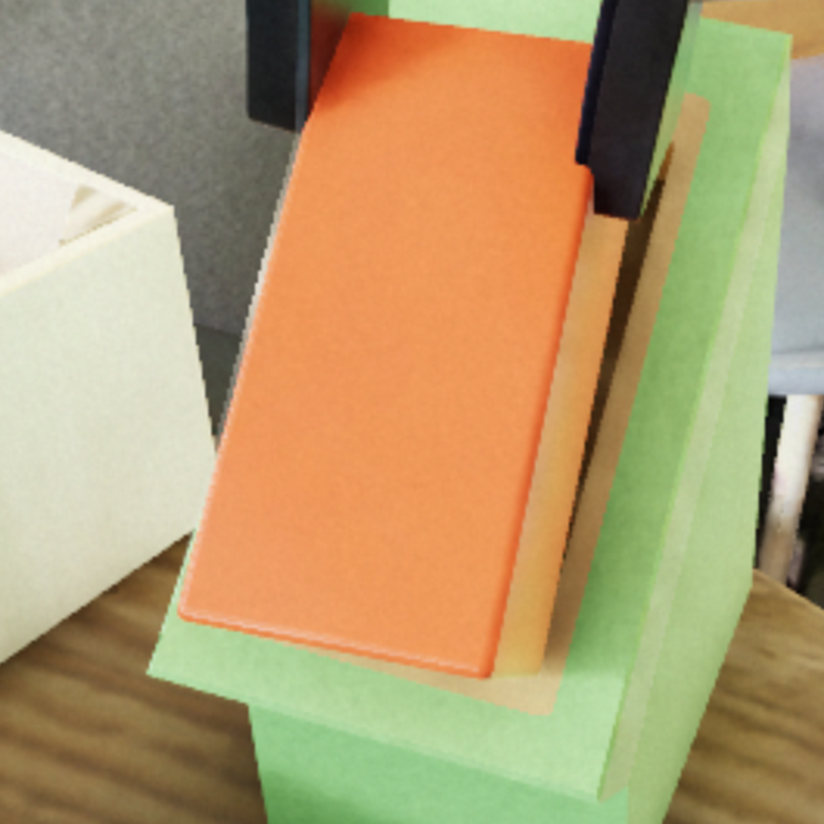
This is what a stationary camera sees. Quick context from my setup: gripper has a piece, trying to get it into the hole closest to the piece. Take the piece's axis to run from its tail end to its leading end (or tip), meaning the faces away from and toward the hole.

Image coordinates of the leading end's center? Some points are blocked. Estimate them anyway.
x=467, y=378
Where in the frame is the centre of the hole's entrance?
x=482, y=353
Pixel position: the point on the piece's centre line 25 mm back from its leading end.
x=408, y=325
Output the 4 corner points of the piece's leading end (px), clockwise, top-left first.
x=402, y=113, x=644, y=146, x=540, y=679, x=277, y=627
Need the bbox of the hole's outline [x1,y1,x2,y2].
[273, 86, 677, 656]
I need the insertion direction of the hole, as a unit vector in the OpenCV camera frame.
[0.09, 0.29, 0.95]
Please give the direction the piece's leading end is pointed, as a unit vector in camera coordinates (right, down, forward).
[0.11, 0.29, 0.95]
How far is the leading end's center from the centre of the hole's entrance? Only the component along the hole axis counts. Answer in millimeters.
3 mm
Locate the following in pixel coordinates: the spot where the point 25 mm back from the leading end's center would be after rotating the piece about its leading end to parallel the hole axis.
x=414, y=325
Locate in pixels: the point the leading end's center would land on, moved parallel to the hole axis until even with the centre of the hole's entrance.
x=472, y=383
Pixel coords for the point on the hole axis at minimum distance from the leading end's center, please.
x=477, y=348
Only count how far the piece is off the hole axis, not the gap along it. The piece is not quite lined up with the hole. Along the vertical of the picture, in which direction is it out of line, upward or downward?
Downward
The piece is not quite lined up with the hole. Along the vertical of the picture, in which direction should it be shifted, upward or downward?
Upward
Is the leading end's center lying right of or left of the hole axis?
Left
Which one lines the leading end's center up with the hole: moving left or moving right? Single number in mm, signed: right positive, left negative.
1
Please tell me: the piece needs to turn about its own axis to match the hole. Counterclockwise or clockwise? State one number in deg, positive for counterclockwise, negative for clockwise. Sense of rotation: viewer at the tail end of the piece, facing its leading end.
-4
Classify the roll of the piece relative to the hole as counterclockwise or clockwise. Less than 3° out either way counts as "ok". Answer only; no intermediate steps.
Counterclockwise
